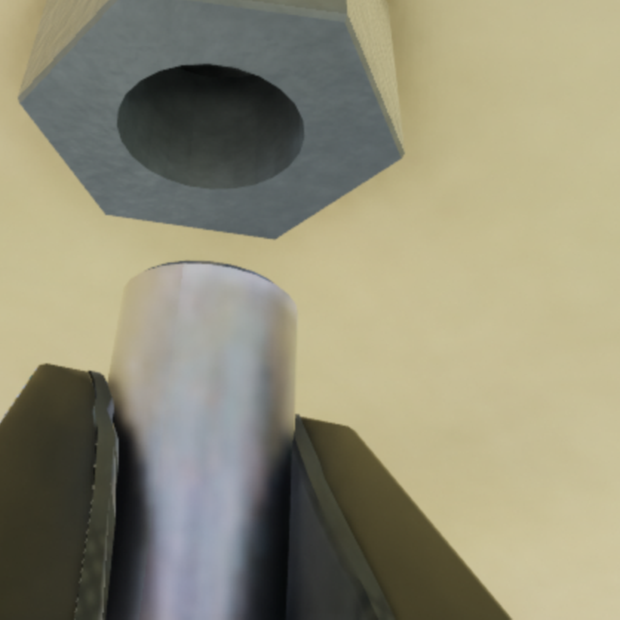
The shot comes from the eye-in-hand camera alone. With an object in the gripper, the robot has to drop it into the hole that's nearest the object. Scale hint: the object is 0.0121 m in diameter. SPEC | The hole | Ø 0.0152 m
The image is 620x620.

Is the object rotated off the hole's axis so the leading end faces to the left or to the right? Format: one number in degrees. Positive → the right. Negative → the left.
+1

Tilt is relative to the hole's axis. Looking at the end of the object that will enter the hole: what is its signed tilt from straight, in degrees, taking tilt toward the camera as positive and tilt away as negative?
4°

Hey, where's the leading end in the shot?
(209, 299)

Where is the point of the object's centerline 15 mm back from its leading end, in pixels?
(186, 536)

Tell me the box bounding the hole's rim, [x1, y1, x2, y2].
[116, 64, 304, 189]

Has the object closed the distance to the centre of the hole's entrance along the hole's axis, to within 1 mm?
No

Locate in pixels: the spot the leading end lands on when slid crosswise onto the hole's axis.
(195, 297)

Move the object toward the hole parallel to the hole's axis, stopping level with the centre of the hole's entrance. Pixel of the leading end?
(222, 132)
